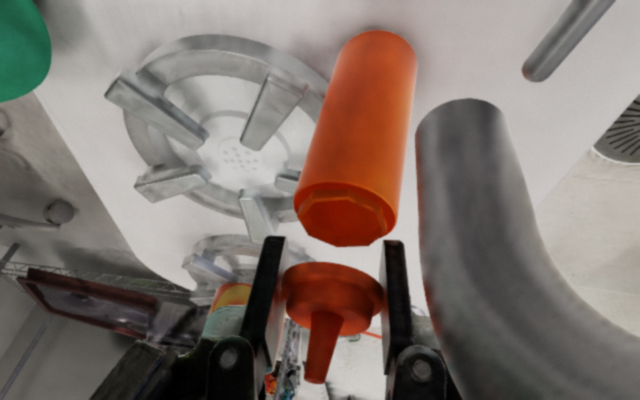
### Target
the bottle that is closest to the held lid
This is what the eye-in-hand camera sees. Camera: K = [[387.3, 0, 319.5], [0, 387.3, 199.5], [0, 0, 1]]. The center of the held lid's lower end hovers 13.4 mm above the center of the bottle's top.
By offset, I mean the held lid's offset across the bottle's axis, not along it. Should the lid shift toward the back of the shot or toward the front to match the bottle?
Toward the front
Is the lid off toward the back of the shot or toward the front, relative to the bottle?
Toward the back
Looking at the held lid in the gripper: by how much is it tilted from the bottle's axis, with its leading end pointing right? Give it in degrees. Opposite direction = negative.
-1
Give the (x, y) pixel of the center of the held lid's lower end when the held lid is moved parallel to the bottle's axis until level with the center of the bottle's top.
(337, 252)
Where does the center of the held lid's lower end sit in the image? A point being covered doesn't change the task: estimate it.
(332, 286)
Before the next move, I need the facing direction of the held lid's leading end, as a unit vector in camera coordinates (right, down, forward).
[0.15, -0.77, 0.62]
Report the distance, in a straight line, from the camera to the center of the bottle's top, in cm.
12.6 cm
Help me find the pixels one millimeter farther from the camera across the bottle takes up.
1.7
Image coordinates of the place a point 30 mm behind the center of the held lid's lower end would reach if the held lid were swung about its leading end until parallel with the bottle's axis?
(318, 379)
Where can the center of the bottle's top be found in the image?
(341, 224)
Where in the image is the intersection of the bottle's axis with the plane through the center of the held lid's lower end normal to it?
(335, 260)
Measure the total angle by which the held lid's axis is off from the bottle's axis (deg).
1°
